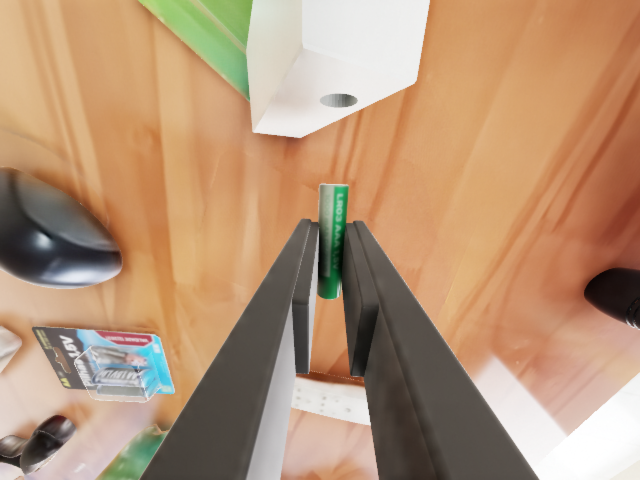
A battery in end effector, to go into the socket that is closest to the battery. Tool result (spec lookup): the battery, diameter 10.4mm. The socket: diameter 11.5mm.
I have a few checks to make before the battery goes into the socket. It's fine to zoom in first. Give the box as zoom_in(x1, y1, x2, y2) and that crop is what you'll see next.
zoom_in(210, 70, 490, 350)
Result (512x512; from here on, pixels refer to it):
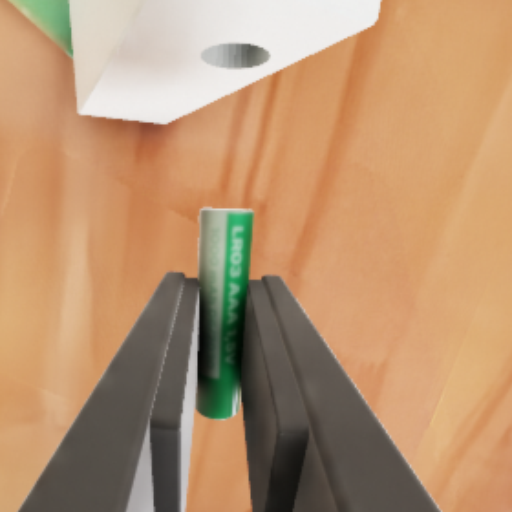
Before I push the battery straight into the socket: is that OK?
Yes. It's lined up and straight, so push it straight in.
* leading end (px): [226, 208]
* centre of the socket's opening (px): [235, 57]
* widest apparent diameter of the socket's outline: 70 px
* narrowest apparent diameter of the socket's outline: 26 px
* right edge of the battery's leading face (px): [254, 209]
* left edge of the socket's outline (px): [200, 56]
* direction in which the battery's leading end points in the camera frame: [0.03, -0.95, -0.30]
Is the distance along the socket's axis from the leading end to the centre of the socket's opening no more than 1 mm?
no
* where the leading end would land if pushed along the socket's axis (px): [235, 56]
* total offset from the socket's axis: 0 mm
